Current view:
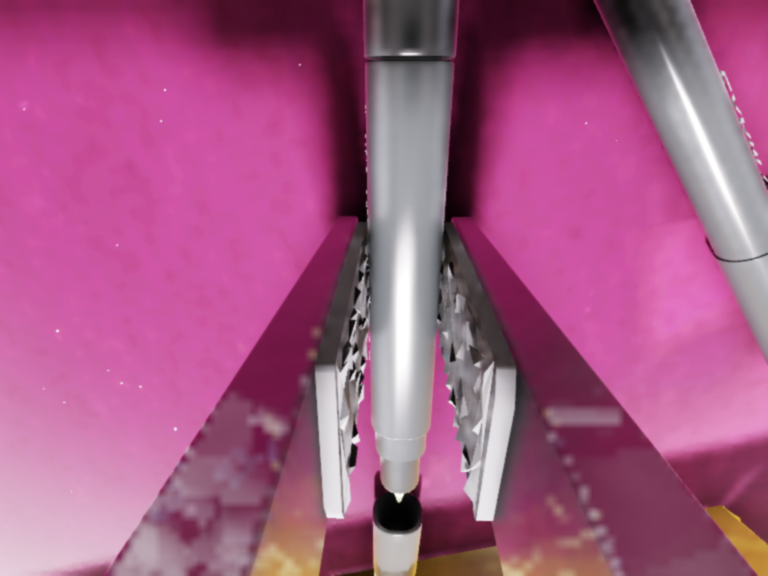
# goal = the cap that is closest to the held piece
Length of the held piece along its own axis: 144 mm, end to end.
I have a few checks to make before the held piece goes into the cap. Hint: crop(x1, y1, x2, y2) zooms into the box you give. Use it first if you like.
crop(330, 400, 500, 570)
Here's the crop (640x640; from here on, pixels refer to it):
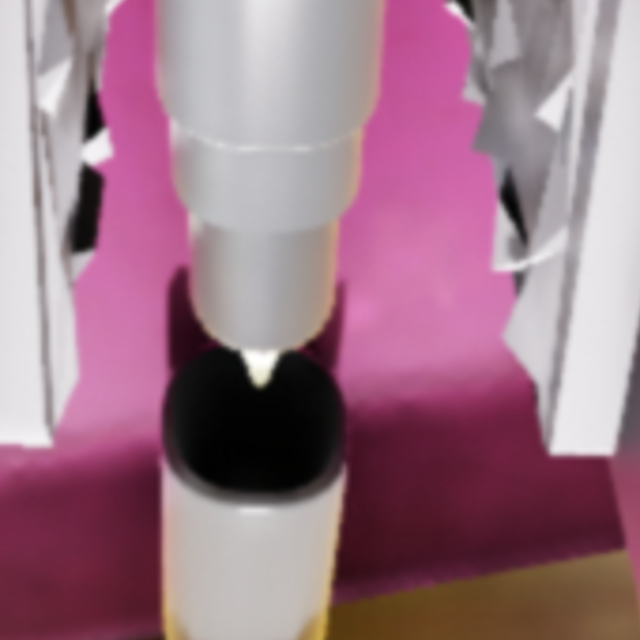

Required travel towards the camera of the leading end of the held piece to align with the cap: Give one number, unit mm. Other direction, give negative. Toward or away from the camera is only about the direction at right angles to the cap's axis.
2.3

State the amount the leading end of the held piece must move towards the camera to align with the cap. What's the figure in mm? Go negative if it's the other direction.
2.3

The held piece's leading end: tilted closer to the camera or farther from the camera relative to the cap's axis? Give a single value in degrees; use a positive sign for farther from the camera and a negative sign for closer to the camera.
1.5

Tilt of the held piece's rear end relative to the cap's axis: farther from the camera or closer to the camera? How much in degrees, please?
Closer, 1.5°
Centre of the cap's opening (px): (255, 415)
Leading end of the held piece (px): (259, 378)
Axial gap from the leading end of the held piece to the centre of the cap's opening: 0.9 mm
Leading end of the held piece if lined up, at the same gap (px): (255, 406)
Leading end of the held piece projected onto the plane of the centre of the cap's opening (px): (259, 387)
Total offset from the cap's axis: 2.4 mm
